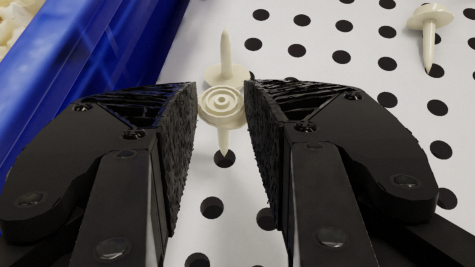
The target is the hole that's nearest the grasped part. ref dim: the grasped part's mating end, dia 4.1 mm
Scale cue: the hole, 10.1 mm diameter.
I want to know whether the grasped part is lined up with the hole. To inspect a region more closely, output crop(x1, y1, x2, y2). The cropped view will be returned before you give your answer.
crop(180, 100, 280, 200)
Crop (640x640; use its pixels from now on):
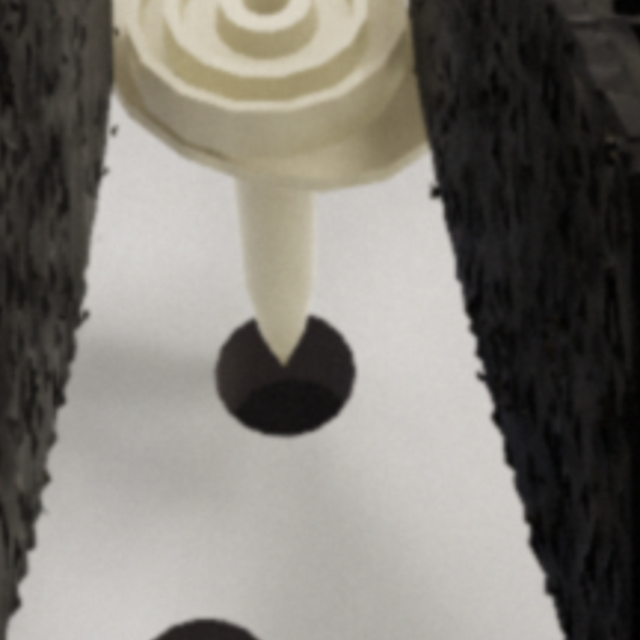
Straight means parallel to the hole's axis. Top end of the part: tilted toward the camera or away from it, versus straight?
Away
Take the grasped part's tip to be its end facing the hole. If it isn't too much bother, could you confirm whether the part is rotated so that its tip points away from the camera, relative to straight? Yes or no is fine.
No
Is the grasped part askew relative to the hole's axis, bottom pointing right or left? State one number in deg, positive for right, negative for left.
-1
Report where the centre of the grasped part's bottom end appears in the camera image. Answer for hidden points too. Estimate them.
[283, 366]
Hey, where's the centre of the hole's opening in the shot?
[285, 372]
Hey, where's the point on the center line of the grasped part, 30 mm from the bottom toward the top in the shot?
[270, 92]
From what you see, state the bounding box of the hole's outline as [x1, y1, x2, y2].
[215, 310, 355, 436]
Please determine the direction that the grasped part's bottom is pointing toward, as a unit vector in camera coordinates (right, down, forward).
[0.00, 0.62, 0.79]
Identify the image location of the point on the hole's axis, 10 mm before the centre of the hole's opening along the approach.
[279, 306]
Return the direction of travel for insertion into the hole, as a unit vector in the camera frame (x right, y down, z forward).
[0.01, 0.51, 0.86]
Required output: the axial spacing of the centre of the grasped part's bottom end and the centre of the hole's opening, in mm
0.8 mm
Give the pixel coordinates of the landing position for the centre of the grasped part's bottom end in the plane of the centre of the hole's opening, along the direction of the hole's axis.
[284, 371]
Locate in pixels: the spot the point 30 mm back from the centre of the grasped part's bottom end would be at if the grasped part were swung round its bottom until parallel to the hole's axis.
[264, 141]
